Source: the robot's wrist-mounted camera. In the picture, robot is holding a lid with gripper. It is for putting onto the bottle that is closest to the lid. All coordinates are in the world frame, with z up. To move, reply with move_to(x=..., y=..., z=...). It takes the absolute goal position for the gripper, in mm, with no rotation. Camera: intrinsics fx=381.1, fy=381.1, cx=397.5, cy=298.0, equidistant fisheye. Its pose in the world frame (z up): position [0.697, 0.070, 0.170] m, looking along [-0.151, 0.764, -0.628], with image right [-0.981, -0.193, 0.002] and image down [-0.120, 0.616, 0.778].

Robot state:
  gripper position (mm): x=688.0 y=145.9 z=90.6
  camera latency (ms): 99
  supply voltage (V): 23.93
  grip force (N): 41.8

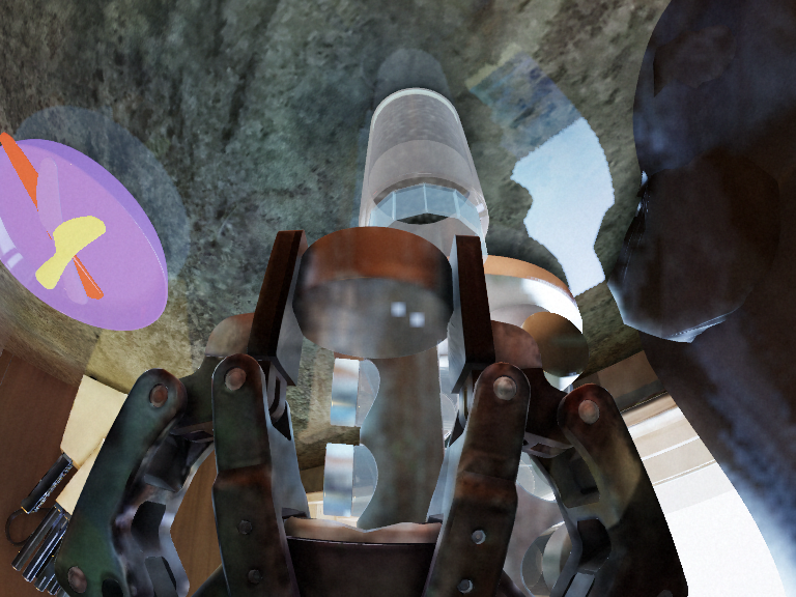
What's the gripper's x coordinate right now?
688.0 mm
